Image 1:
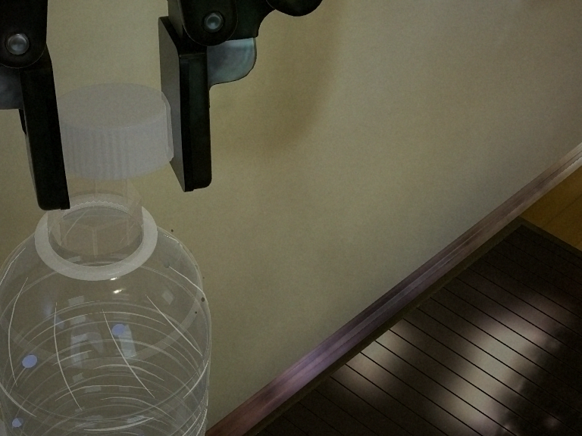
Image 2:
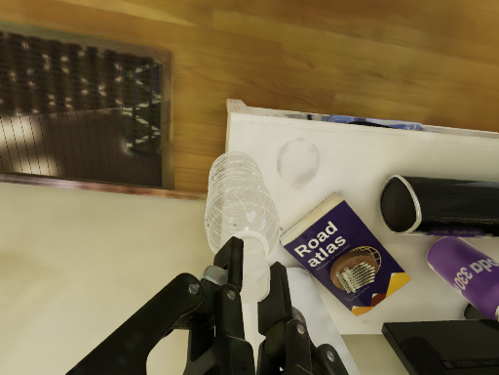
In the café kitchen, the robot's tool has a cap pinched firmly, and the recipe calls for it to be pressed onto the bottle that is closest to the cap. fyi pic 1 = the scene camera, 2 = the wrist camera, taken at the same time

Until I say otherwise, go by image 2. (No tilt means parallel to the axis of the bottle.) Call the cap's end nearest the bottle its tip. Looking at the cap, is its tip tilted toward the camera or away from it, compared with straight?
toward
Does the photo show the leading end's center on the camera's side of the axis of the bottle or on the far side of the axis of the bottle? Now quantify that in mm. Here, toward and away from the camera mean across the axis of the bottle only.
6 mm to the camera's side
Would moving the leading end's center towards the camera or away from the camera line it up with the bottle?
away
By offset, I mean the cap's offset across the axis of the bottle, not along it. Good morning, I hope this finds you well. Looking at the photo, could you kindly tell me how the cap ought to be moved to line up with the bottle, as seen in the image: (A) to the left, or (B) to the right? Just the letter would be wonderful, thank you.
B
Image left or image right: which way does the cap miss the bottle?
Image left
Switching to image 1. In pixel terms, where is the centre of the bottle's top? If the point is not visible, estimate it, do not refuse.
(94, 198)
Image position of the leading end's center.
(115, 153)
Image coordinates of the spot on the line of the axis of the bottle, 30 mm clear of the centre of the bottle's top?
(88, 105)
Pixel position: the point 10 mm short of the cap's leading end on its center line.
(112, 116)
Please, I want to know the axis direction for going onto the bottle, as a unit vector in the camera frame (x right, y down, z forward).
[-0.09, 0.72, 0.68]
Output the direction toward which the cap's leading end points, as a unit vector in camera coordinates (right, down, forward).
[-0.01, 0.87, 0.49]
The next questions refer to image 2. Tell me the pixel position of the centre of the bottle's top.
(248, 261)
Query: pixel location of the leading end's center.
(246, 270)
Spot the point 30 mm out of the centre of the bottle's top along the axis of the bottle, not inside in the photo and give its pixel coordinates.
(253, 293)
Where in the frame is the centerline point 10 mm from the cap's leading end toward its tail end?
(245, 284)
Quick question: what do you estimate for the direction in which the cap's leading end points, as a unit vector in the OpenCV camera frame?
[0.06, -0.54, 0.84]
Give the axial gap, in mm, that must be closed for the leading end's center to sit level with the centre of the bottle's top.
16 mm
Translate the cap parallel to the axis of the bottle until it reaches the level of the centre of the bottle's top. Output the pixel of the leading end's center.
(244, 255)
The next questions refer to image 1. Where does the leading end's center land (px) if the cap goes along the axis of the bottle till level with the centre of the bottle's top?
(117, 202)
